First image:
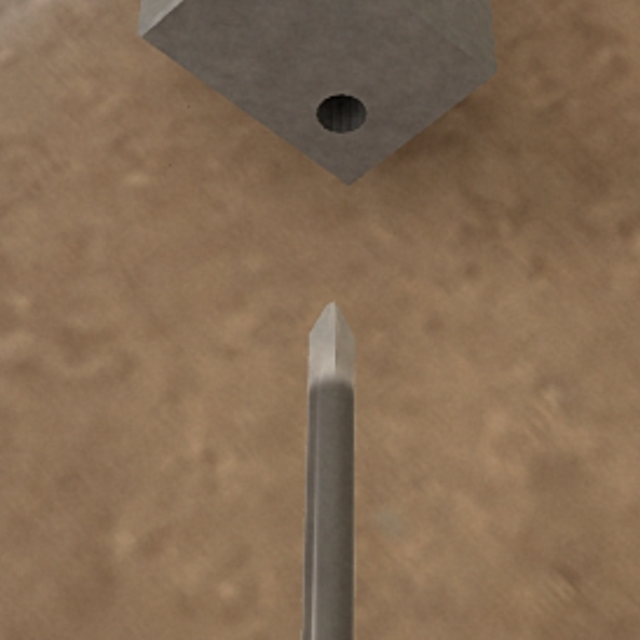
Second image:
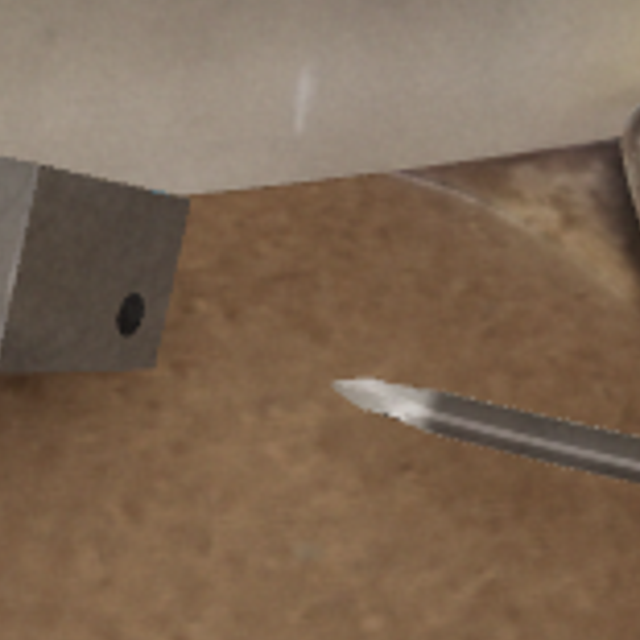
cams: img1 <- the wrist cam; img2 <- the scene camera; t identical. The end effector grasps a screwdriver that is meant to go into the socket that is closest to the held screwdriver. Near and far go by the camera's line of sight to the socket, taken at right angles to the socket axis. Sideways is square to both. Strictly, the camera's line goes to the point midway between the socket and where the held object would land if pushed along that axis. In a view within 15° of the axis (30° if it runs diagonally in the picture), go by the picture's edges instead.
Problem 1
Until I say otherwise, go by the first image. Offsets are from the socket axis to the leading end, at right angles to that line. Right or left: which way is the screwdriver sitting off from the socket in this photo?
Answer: left
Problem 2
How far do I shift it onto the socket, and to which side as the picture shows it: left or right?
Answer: 1.0 mm to the right
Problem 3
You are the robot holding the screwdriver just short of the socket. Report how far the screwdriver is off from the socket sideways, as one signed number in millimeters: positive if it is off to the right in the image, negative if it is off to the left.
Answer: -1.0 mm
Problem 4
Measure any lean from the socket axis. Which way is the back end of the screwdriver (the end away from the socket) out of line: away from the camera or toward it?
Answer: Away from the camera
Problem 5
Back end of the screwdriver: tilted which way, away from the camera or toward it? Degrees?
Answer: Away from the camera, 2°
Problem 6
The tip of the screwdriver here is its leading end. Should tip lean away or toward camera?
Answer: away
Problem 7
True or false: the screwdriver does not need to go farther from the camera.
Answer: True
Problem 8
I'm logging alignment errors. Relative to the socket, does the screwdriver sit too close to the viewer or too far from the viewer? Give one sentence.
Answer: It sits too far from the viewer.
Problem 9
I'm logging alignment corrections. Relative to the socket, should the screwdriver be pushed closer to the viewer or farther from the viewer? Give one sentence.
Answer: It should be pushed closer to the viewer.
